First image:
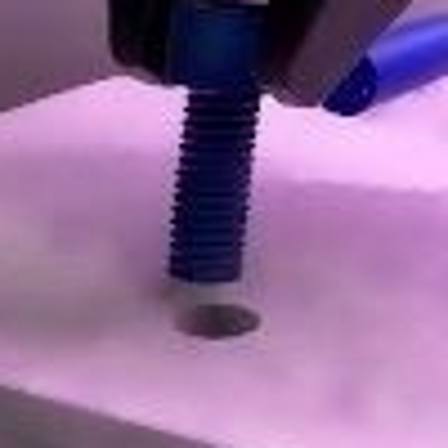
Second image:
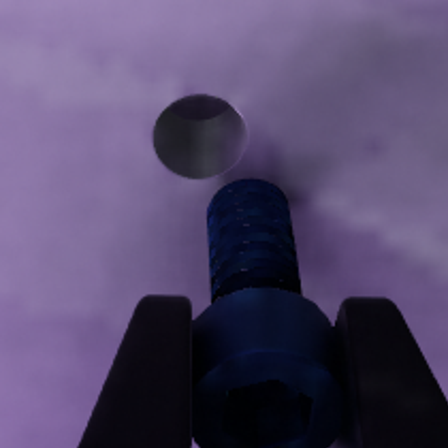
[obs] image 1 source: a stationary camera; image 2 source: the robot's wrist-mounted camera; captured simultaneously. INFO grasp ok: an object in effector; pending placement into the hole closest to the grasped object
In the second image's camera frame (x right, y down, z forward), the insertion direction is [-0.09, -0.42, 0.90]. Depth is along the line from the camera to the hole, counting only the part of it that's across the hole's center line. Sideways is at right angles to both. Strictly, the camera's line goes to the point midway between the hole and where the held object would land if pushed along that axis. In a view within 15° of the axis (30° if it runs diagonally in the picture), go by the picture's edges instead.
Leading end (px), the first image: (204, 274)
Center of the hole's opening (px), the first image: (215, 319)
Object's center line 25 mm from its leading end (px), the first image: (232, 38)
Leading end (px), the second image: (247, 210)
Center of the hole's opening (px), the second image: (200, 138)
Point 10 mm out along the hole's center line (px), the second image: (202, 186)
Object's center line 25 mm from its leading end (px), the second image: (262, 384)
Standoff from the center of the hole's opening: 1.6 mm
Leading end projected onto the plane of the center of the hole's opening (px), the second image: (247, 202)
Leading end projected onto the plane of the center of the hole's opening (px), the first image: (204, 289)
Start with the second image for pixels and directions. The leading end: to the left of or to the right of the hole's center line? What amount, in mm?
Right, 4.1 mm
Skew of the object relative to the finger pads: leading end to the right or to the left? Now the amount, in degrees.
0°
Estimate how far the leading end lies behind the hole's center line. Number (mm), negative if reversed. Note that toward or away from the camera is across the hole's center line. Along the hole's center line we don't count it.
7.6
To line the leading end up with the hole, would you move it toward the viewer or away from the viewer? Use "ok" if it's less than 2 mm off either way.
Toward
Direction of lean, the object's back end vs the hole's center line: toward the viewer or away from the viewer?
Away
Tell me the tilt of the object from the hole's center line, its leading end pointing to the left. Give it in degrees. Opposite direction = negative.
-1
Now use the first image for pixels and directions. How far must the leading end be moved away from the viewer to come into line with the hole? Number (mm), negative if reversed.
-8.5
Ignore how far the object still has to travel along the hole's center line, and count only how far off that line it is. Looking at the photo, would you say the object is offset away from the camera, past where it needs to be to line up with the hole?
Yes
